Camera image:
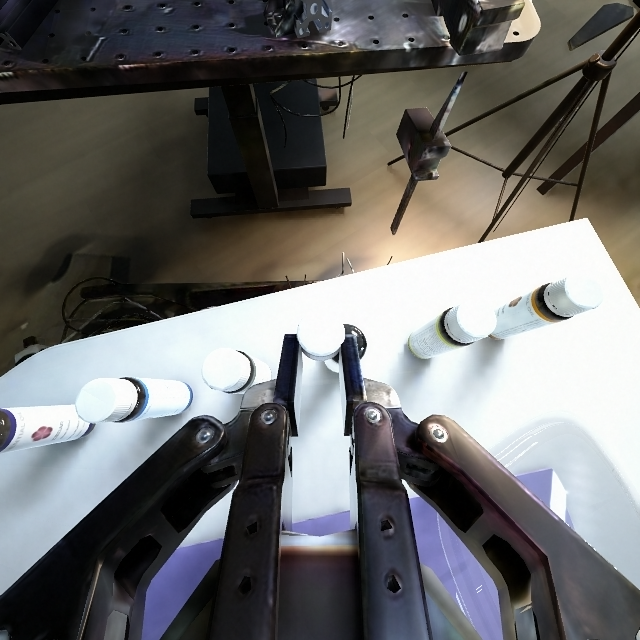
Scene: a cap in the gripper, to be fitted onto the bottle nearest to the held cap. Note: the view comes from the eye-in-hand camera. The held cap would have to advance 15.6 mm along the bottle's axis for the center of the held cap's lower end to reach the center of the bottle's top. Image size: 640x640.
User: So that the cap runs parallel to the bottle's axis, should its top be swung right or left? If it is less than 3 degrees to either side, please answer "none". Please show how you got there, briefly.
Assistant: Bottom at [320, 338]
10 mm back along its center line: [320, 334]
If it were straight, that would be at [320, 334]
The difference has a component of 0.2 px right
At about 2.27 px/mm, that's 0.2 / 2.27 = 0.1 mm
Its top leans asin(0.1 / 10) = 1° that way, so its bottom points left
So: none
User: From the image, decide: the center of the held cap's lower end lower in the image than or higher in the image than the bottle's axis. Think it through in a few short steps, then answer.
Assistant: Bottom at [320, 338], bottle at [347, 341]
Gap along the axis ≈ 15.6 mm
Pushed straight on, it lands at [320, 344]
Its miss has a component of 3.1 px down in the image
Scale that way ≈ 1.86 px/mm
Offset = 3.1 / 1.86 = 1.7 mm
So: Lower
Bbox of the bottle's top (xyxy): [332, 326, 362, 356]
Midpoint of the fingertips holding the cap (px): [320, 349]
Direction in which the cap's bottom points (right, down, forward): [-0.01, 0.26, 0.97]
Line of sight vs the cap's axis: 11 degrees
